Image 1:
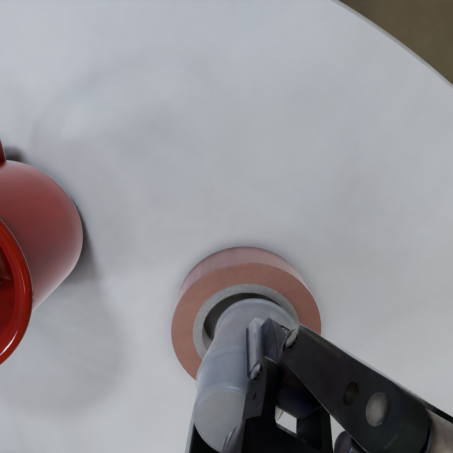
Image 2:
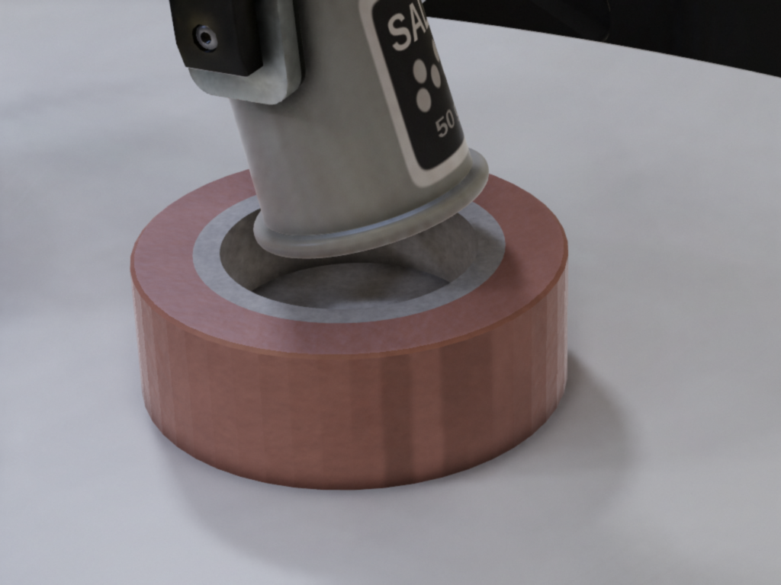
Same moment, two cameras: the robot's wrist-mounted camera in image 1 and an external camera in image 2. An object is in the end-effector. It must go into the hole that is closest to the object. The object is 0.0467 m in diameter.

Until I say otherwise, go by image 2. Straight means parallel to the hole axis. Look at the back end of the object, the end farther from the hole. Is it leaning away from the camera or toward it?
Away
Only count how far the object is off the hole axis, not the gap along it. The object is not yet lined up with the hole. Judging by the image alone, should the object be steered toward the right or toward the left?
Toward the left
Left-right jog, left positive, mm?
5.1 mm
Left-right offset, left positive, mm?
-5.1 mm
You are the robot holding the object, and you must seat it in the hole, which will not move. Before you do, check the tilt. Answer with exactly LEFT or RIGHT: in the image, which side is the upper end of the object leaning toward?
LEFT
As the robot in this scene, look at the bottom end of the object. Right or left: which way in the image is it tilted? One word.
right
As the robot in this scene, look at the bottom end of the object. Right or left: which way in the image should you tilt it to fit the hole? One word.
left
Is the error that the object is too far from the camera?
Yes
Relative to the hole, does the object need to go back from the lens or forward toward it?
Forward toward the lens, 0.9 mm.
